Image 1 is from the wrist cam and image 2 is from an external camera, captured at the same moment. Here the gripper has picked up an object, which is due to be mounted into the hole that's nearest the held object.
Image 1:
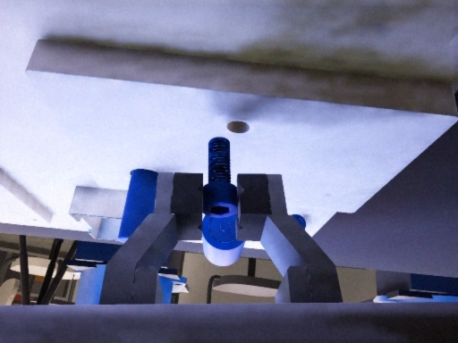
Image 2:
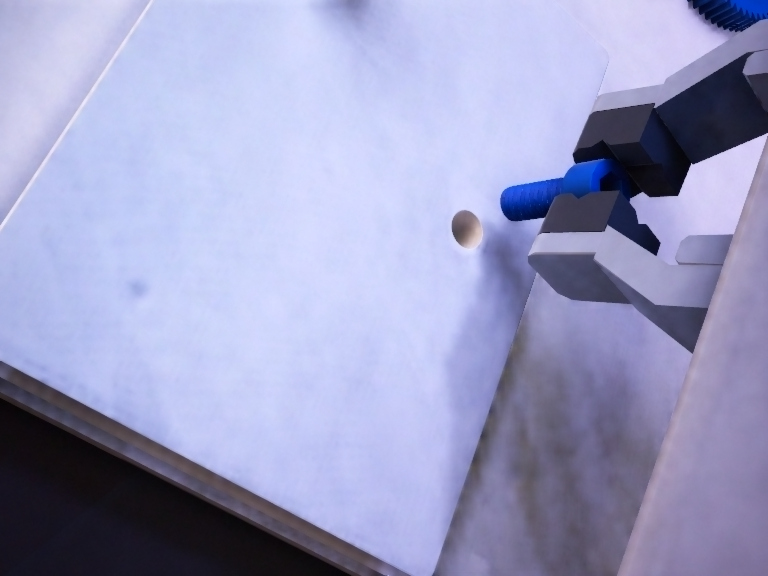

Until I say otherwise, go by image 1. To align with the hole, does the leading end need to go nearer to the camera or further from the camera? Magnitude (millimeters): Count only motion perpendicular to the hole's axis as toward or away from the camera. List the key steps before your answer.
Image 1: leading end at [219, 142], hole at [238, 127]
Image 2: leading end at [512, 203], hole at [467, 229]
Let g be the gap along the axis, d the offset away from image 1's camera, and s the offset to the right in image 1
s ≈ -6.7 mm
In image 1 it looks 6.1 mm out along the axis: 0.86 g + 0.52 d + 0.01 s = 6.1
In image 2 it looks 11.5 mm out along the axis: 0.66 g - 0.49 d - 0.57 s = 11.5
Solving: g = 9.2 mm, d = -3.3 mm
So: 3.3 mm further
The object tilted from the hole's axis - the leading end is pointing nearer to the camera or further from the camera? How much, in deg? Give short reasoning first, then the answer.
If it were straight, the object would be seen about 61° from end-on
It's seen about 55° from end-on
Its back end leans 61 - 55 = 6° nearer to the camera, so its leading end points further from the camera
So: 6° further
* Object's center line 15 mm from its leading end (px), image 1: [219, 177]
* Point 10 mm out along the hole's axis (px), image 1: [236, 150]
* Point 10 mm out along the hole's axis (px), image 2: [495, 219]
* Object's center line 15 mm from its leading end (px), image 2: [563, 196]
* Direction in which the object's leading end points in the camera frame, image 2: [-0.59, 0.03, 0.81]
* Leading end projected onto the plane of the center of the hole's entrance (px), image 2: [486, 213]
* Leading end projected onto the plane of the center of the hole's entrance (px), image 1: [221, 121]
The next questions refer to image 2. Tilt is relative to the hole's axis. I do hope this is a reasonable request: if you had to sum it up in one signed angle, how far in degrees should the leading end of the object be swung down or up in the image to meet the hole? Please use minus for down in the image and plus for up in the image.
-9°
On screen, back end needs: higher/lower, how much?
Higher, 9°
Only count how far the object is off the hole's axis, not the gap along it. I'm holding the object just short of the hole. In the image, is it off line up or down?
up
